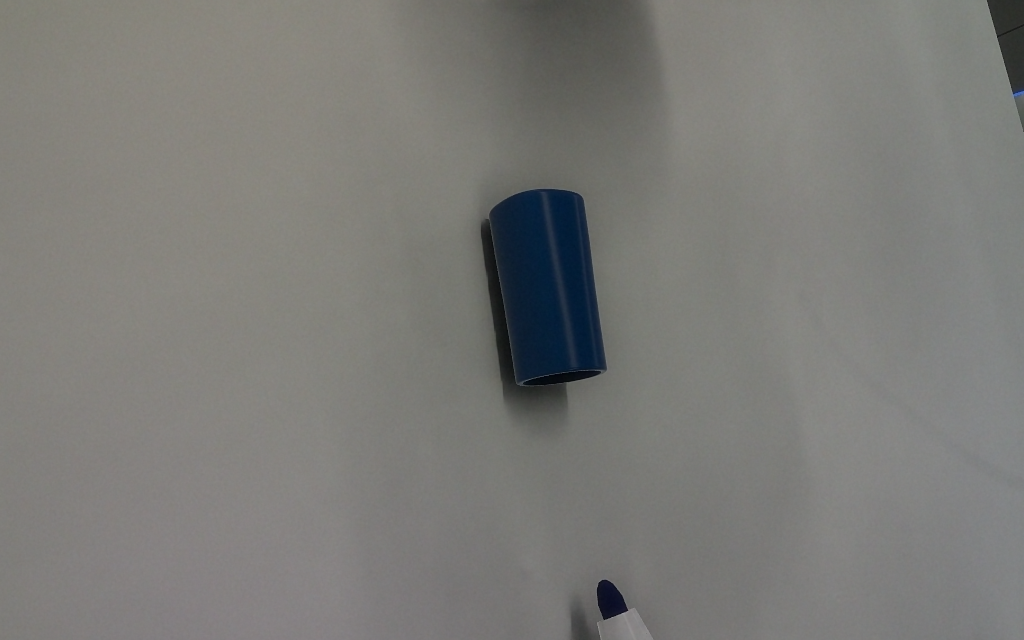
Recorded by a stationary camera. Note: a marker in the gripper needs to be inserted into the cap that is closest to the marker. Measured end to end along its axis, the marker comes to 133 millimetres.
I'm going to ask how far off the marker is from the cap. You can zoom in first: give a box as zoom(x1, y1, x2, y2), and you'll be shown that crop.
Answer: zoom(430, 300, 760, 630)
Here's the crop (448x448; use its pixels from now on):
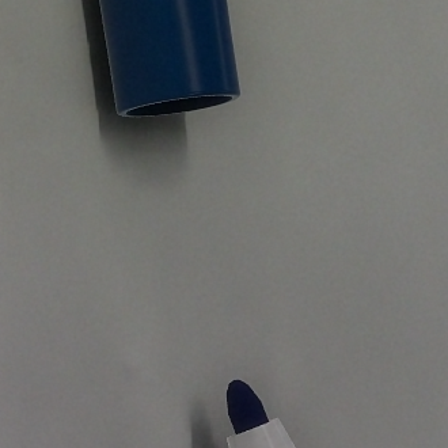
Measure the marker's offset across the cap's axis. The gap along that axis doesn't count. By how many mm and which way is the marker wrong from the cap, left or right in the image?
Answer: 2 mm right
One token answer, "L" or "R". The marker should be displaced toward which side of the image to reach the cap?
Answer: L
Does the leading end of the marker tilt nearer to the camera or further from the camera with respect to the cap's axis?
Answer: Further
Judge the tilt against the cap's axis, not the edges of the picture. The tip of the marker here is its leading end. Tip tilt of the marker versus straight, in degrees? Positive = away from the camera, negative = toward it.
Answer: +7°
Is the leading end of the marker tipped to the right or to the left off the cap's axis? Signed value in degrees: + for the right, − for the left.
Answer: -13
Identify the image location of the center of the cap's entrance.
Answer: (178, 106)
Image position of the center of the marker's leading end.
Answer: (233, 379)
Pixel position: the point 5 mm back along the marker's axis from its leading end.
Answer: (249, 419)
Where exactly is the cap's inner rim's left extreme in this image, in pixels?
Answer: (126, 114)
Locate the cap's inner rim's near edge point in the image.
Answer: (177, 99)
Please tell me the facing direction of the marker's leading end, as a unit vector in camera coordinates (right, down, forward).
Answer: [-0.35, -0.88, 0.32]
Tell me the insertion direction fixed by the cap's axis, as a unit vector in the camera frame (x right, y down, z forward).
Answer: [-0.14, -0.97, 0.20]
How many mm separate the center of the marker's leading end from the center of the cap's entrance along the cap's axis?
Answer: 35 mm
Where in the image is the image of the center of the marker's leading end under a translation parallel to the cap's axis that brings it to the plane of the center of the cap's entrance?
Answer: (191, 105)
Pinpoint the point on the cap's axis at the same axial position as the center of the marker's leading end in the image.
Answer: (220, 382)
